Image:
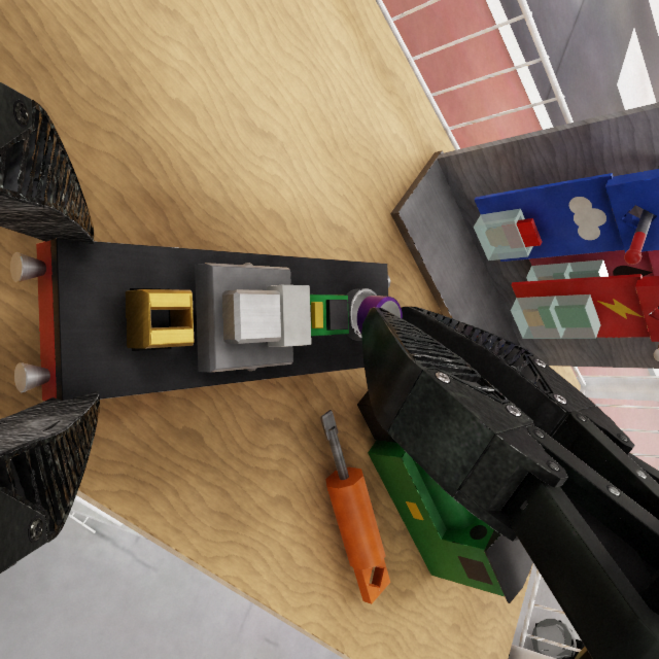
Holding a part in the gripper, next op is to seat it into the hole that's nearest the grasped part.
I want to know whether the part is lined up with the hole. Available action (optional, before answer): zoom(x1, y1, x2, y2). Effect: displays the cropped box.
zoom(280, 280, 390, 390)
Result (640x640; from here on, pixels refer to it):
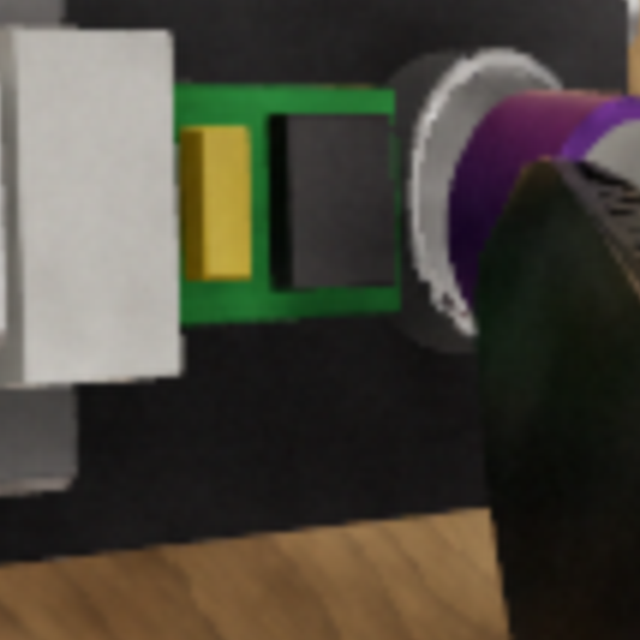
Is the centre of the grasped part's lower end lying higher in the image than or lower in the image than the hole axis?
lower
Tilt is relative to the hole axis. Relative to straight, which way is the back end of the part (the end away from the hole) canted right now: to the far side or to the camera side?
Camera side
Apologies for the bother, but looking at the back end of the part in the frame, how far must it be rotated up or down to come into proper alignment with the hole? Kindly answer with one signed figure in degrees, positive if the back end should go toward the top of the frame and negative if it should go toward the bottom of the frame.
+6°
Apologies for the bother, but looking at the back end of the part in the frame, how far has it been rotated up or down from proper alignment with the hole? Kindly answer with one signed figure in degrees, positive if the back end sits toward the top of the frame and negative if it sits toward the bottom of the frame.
-6°
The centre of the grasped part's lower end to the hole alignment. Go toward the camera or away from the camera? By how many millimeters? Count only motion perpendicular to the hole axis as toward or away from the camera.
12.2 mm away
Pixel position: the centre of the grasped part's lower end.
(525, 215)
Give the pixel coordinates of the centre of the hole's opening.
(506, 199)
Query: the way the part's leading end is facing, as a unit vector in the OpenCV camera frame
[-0.70, -0.09, 0.70]
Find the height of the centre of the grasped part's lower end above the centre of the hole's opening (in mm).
11.5
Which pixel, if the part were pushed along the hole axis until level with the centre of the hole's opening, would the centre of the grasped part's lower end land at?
(403, 219)
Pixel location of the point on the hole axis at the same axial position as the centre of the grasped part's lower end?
(627, 194)
